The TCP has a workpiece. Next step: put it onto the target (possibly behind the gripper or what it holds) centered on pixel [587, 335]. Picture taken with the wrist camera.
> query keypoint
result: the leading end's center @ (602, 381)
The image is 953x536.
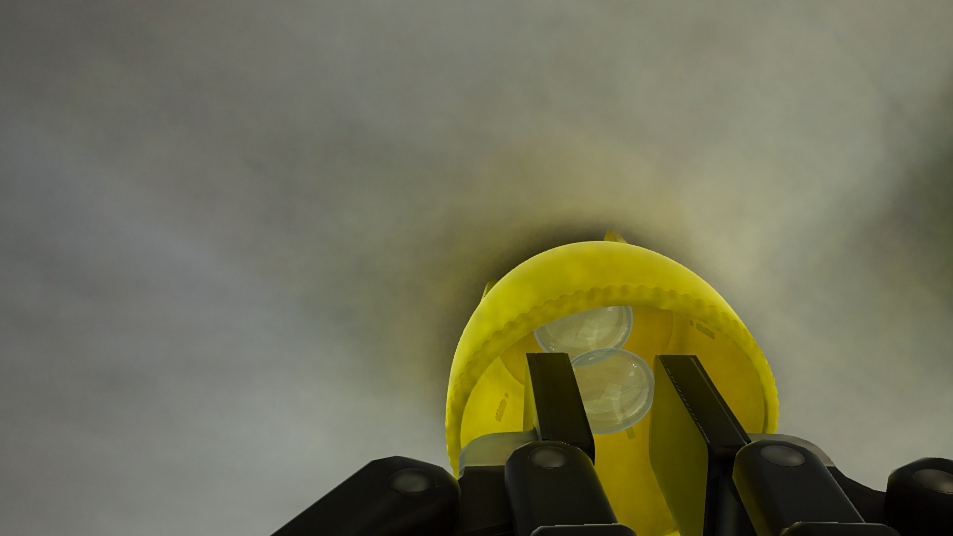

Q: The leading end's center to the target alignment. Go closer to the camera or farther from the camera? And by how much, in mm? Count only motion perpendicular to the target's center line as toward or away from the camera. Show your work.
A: Leading end at (602, 381), target at (587, 335)
Gap along the axis ≈ 11.7 mm
Pushed straight on, it lands at (592, 345)
Its miss has a component of 10.6 px farther from the camera
Scale that way ≈ 4.2 px/mm
Offset = 10.6 / 4.2 = 2.5 mm
Answer: closer, 2.5 mm
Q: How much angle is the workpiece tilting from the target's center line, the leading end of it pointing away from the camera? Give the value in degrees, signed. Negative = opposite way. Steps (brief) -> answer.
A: If it were straight, the workpiece would be seen about 38° from end-on
It's seen about 47° from end-on
Its rear end leans 47 - 38 = 9° farther from the camera, so its leading end points closer to the camera
Answer: -9
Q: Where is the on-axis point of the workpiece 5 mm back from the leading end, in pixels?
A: (605, 401)
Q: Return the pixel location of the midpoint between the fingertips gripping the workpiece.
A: (605, 404)
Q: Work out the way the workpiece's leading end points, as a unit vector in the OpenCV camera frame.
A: [-0.02, -0.62, 0.79]
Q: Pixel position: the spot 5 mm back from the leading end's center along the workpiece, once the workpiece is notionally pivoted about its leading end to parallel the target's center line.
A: (606, 398)
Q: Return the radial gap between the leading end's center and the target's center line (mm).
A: 2.6 mm
